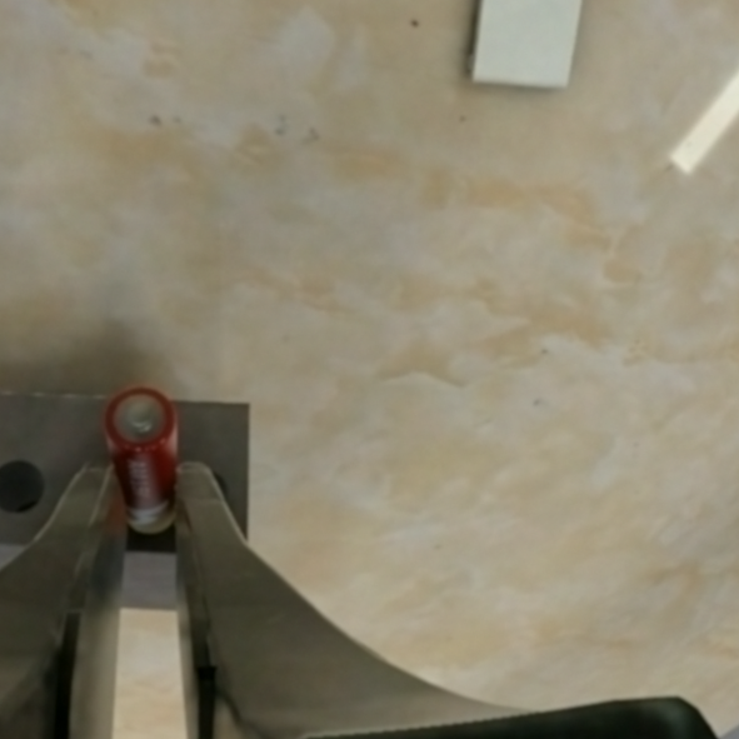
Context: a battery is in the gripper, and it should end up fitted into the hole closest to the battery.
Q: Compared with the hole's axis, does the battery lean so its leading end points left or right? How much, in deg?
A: 0°
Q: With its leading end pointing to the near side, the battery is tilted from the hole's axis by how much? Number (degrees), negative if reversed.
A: -4
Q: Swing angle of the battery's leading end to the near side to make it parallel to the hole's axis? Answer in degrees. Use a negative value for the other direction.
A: 4
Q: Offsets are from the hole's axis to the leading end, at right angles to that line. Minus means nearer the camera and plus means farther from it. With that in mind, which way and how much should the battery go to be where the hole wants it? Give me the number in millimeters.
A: +3.5 mm
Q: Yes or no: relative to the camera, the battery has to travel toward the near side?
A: No
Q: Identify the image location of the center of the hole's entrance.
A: (200, 495)
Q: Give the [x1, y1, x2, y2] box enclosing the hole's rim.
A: [171, 468, 229, 522]
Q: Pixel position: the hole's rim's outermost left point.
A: (171, 496)
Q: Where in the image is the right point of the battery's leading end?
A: (177, 507)
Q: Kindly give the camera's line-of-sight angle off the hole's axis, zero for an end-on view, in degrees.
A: 22°
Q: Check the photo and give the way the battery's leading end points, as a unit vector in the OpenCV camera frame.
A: [0.01, 0.43, 0.90]
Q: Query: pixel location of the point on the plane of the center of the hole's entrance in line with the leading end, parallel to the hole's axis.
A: (150, 513)
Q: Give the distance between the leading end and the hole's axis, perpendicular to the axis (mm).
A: 10.4 mm
